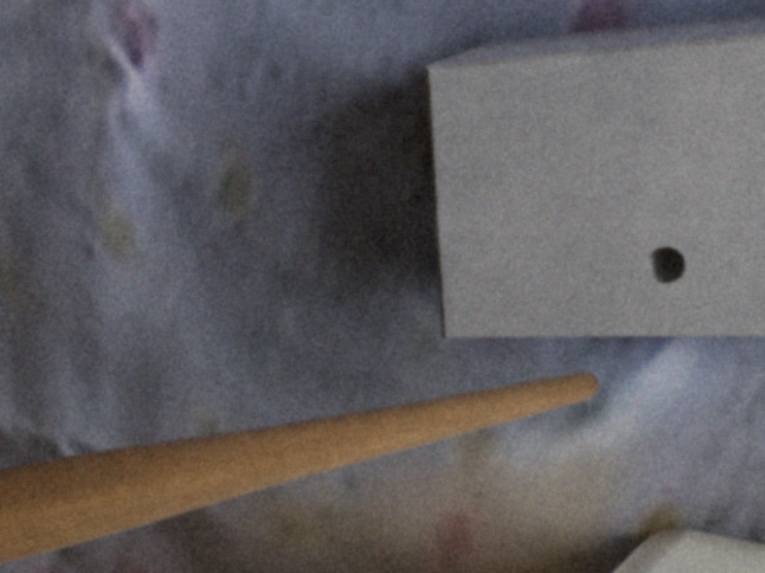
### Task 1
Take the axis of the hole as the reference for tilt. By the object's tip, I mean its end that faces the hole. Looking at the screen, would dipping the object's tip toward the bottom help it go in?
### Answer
No
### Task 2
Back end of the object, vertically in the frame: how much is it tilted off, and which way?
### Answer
10°, up
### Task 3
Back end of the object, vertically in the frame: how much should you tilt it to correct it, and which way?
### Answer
10°, down
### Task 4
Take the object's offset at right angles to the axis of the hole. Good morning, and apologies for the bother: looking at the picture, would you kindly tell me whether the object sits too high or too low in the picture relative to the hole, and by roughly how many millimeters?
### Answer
Too low, by 12 mm
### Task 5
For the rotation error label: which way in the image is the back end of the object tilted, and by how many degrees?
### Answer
Left, 3°
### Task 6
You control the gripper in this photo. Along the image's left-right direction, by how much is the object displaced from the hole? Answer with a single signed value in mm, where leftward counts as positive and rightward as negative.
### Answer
+1 mm
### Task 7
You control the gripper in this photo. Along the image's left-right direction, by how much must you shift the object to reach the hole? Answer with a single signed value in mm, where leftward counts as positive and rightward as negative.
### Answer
-1 mm
